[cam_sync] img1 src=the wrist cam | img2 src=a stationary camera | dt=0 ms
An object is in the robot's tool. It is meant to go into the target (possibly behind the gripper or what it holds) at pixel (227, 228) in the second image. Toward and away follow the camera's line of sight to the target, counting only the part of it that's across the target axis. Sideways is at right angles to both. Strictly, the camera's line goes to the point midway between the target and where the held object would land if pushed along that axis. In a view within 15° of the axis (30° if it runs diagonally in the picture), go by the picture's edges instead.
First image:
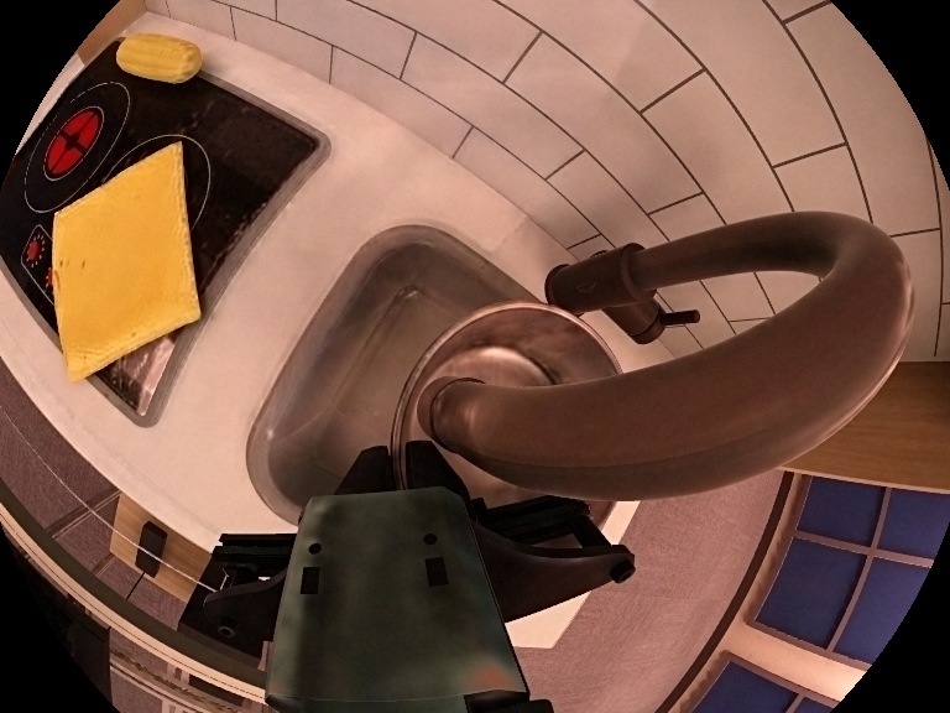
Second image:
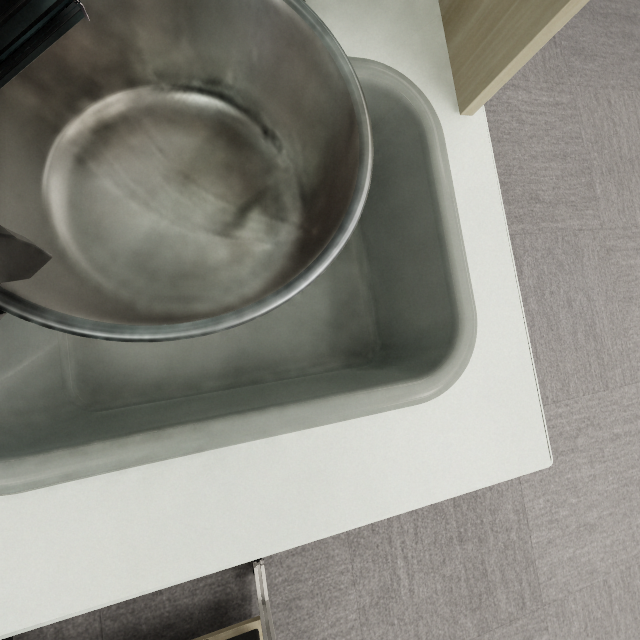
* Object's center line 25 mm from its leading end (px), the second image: (173, 168)
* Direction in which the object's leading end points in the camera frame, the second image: [-0.22, 0.17, 0.96]

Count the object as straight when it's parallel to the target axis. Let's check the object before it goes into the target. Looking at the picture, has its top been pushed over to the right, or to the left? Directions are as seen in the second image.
Left

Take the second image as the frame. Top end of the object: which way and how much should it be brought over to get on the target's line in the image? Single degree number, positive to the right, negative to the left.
2.2°
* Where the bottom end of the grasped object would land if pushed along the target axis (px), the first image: (477, 428)
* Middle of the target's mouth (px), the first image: (494, 447)
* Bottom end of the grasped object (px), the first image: (486, 432)
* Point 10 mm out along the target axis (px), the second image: (227, 218)
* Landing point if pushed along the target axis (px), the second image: (188, 218)
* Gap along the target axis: 12.1 mm
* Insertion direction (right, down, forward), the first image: [-0.38, 0.02, 0.92]
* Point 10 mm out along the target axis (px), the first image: (502, 451)

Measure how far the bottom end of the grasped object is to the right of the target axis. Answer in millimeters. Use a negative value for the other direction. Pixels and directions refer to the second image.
-15.4

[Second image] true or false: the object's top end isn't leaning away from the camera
false

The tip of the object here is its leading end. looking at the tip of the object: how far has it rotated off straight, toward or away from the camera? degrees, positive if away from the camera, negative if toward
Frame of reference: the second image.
-3.4°

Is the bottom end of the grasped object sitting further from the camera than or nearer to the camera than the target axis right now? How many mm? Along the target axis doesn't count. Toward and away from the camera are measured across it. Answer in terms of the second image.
4.8 mm further

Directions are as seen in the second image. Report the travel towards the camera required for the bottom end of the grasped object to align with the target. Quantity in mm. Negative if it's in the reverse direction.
4.8
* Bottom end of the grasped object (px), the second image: (185, 206)

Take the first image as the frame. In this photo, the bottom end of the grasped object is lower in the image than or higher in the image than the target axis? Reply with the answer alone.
Higher
